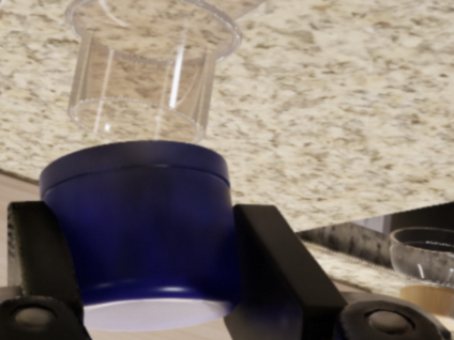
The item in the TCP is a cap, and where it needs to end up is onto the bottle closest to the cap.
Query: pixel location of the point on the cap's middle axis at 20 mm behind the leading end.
(143, 294)

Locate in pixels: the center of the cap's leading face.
(132, 173)

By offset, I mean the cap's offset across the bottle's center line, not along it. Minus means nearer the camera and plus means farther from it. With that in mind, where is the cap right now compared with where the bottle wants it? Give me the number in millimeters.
-14.2 mm

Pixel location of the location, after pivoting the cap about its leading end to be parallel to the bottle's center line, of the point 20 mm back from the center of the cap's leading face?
(111, 292)

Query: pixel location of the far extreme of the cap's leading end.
(127, 202)

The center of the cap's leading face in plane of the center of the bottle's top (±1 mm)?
no

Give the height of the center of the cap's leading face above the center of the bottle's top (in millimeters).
13.8 mm

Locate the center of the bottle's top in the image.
(135, 123)

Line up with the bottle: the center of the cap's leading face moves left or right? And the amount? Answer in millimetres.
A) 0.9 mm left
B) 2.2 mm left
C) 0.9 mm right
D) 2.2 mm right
A

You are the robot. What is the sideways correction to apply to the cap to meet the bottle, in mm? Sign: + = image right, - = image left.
-0.9 mm

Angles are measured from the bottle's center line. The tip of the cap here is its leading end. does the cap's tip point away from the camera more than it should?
yes

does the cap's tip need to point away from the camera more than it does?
no

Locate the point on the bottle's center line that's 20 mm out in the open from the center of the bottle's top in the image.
(116, 229)

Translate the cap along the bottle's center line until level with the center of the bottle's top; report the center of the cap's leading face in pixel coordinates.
(145, 96)

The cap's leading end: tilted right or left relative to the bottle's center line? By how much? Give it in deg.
left, 14°

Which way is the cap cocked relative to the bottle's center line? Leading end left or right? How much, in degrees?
left, 14°
